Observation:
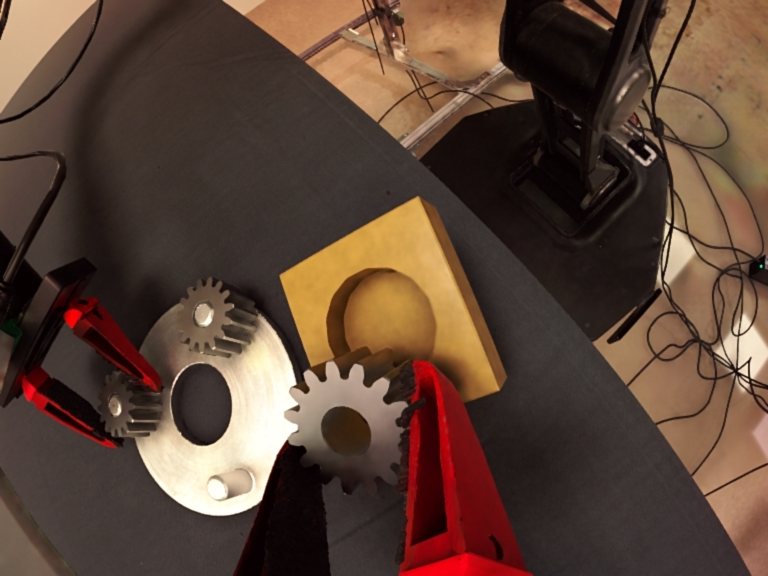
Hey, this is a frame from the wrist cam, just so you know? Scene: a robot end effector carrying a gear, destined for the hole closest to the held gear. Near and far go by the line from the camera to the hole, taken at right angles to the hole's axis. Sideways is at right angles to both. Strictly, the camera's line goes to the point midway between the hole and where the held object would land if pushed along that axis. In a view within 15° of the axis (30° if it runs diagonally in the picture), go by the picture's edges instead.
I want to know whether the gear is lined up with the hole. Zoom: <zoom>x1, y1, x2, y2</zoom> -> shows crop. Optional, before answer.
<zoom>140, 136, 580, 576</zoom>
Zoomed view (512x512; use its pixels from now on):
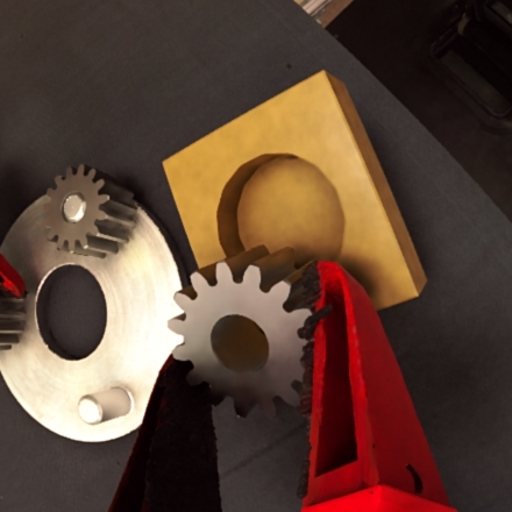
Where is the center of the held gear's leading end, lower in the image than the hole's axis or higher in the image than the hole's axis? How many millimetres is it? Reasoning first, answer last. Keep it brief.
Leading end at x=276, y=315, hole at x=276, y=223
Gap along the axis ≈ 9.6 mm
Pushed straight in, it lands at x=289, y=307
Its miss has a component of 82.1 px down in the image
Scale that way ≈ 3.22 px/mm
Offset = 82.1 / 3.22 = 25.5 mm
So: Lower, 25.5 mm
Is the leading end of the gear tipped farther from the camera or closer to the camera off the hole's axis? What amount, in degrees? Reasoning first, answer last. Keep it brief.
Leading end at x=276, y=315
20 mm back along its center line: x=247, y=337
If it were straight, that would be at x=241, y=335
The difference has a component of 4.4 px closer to the camera
At about 3.23 px/mm, that's 4.4 / 3.23 = 1.4 mm
Its back end leans asin(1.4 / 20) = 4° that way, so its leading end points farther from the camera
So: Farther, 4°
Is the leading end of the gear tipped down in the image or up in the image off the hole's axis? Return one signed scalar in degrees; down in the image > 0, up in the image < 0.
-3
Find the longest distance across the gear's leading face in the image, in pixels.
142 px
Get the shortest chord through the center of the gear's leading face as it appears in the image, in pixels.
126 px
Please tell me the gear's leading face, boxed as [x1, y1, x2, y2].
[212, 244, 346, 379]
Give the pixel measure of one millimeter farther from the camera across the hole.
2.9
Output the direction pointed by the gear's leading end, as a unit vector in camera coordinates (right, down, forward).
[0.34, -0.01, 0.94]
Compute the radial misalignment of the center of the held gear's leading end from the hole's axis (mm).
26.4 mm
